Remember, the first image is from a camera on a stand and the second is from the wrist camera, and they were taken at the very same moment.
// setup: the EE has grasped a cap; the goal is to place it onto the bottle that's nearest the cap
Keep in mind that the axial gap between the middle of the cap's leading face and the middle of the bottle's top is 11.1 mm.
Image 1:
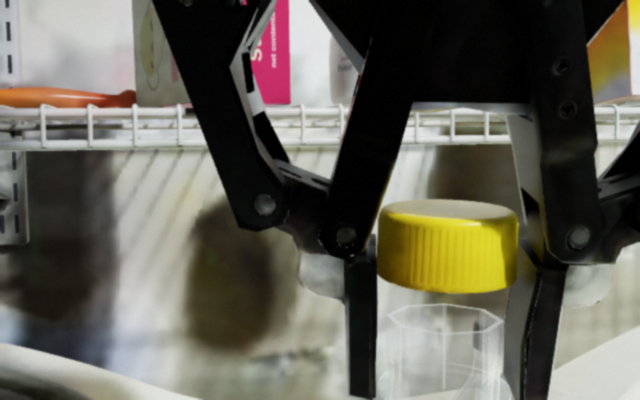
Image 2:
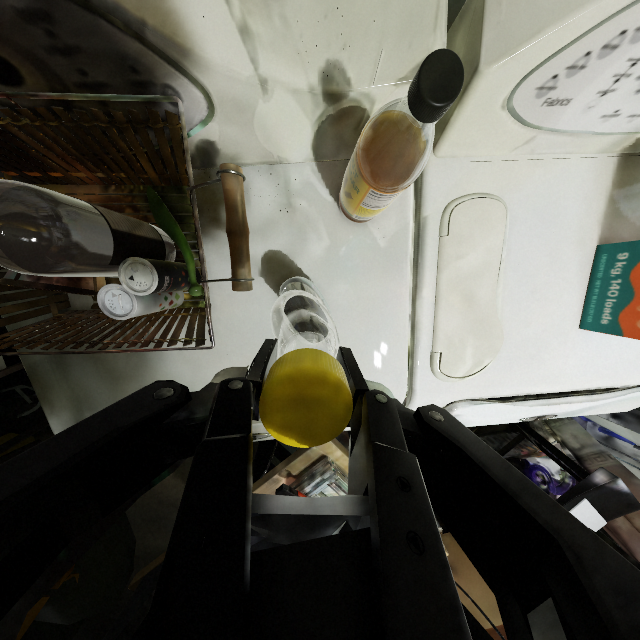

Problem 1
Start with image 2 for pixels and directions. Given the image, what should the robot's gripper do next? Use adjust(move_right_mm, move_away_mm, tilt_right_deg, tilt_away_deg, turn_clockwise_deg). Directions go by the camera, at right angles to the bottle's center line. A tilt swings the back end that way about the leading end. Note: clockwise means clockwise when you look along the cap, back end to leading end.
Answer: adjust(-0.2, 0.8, 0, -4, 0)

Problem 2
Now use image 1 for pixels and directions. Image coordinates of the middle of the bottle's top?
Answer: [444, 317]

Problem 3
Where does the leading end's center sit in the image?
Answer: [444, 274]

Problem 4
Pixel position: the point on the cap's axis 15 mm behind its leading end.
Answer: [447, 215]

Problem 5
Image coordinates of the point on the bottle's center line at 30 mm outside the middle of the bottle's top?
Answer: [446, 199]

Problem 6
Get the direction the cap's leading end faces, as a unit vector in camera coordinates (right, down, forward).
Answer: [-0.01, 0.99, 0.15]

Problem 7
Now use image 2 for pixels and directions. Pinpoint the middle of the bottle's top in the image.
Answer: [306, 374]

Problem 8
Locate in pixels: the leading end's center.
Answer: [306, 384]

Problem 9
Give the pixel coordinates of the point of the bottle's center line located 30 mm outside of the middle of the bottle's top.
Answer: [305, 415]

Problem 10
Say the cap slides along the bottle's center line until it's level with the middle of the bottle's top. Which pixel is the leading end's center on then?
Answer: [307, 372]

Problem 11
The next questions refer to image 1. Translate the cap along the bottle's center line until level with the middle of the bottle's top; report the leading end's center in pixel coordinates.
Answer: [444, 316]
